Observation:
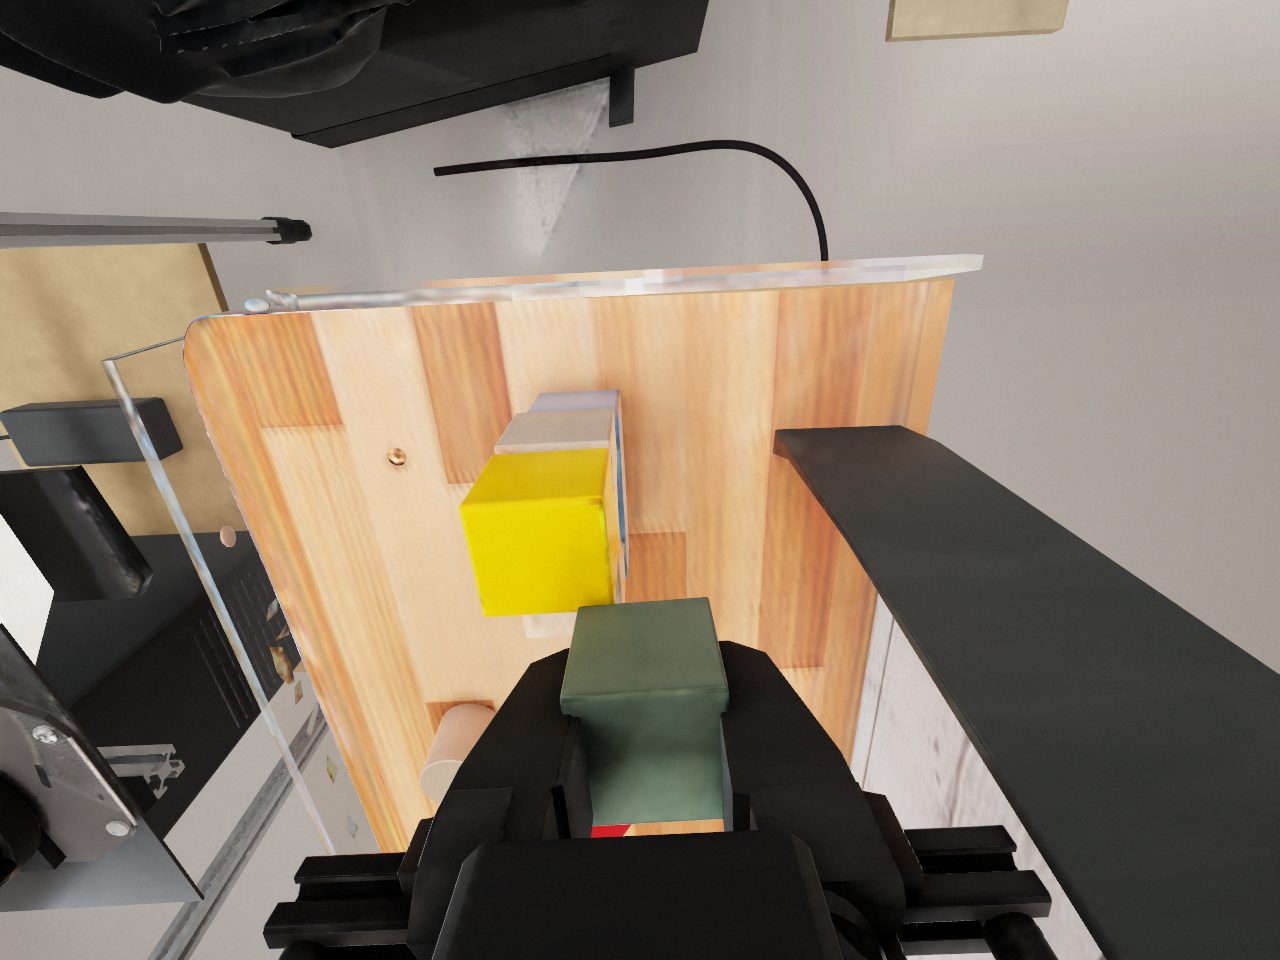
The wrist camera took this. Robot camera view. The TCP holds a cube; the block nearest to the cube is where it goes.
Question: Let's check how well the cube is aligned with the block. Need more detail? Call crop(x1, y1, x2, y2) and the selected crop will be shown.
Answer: crop(340, 410, 830, 900)
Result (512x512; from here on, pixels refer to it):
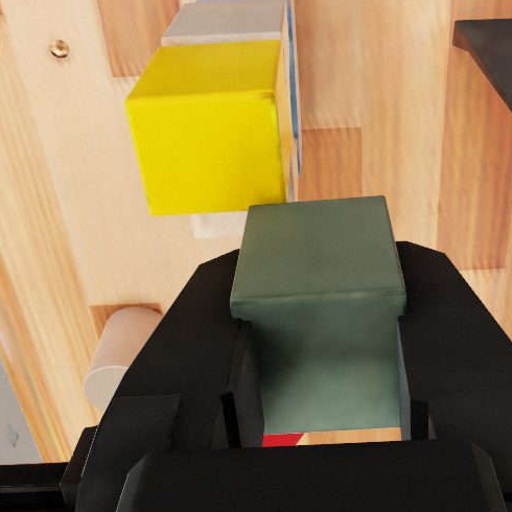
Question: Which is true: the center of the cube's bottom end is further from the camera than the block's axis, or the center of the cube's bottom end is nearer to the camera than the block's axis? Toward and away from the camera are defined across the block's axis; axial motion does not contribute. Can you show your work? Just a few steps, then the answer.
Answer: Leading end at (322, 259), block at (240, 192)
Gap along the axis ≈ 31.9 mm
Pushed straight on, it lands at (319, 173)
Its miss has a component of 24.4 px nearer to the camera
Scale that way ≈ 3.08 px/mm
Offset = 24.4 / 3.08 = 7.9 mm
So: Nearer
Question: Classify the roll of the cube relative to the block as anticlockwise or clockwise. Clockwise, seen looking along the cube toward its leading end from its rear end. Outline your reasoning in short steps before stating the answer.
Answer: Across its leading end, its midline runs from (257, 263) to (388, 254)
Matched to the block, that would run from (256, 261) to (388, 256)
So it's rolled about 2° anticlockwise
So: Anticlockwise
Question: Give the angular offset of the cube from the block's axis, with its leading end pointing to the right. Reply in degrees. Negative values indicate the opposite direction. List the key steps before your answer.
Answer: Leading end at (322, 259)
20 mm back along its center line: (323, 329)
If it were straight, that would be at (325, 337)
The difference has a component of 2.6 px to the left
At about 5.48 px/mm, that's 2.6 / 5.48 = 0.5 mm
Its rear end leans asin(0.5 / 20) = 1° that way, so its leading end points to the right
So: 1
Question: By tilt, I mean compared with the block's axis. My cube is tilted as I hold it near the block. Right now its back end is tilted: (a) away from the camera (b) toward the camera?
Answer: b
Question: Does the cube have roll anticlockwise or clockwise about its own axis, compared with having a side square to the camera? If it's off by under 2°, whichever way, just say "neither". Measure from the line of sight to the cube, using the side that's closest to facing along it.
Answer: Anticlockwise
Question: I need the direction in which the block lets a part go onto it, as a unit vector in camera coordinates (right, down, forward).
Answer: [-0.01, -0.42, 0.91]
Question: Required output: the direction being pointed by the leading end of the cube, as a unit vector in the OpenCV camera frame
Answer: [0.00, -0.33, 0.94]
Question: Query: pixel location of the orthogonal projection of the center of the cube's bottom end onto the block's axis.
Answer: (224, 281)
